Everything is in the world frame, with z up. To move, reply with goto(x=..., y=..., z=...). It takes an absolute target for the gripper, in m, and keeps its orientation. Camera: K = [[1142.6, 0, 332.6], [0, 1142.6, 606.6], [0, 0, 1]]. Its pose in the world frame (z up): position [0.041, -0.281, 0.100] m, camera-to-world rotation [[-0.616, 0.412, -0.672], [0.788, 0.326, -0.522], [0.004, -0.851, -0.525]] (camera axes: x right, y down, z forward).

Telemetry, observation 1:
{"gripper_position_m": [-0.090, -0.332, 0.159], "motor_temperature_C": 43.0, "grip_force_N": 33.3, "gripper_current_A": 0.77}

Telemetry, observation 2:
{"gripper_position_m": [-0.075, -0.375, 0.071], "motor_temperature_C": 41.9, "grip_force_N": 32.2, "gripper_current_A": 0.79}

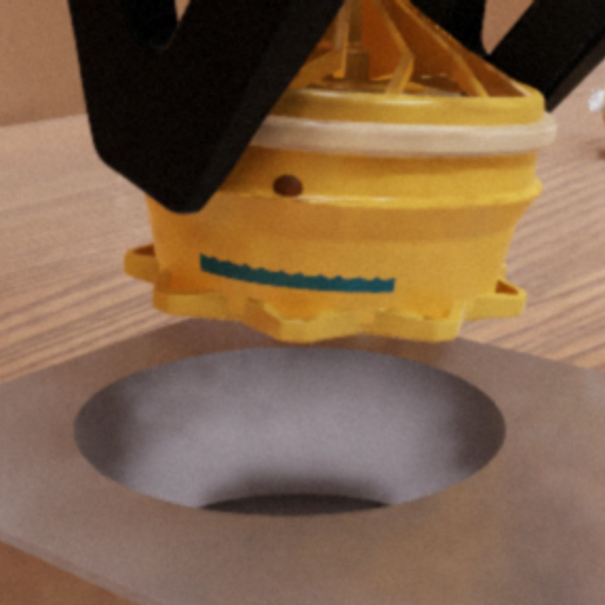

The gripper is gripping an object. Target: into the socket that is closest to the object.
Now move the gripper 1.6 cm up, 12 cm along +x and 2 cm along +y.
goto(x=0.045, y=-0.355, z=0.087)

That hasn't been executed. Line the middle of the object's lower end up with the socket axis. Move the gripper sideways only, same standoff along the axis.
goto(x=-0.062, y=-0.370, z=0.071)

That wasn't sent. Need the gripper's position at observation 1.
[-0.090, -0.332, 0.159]
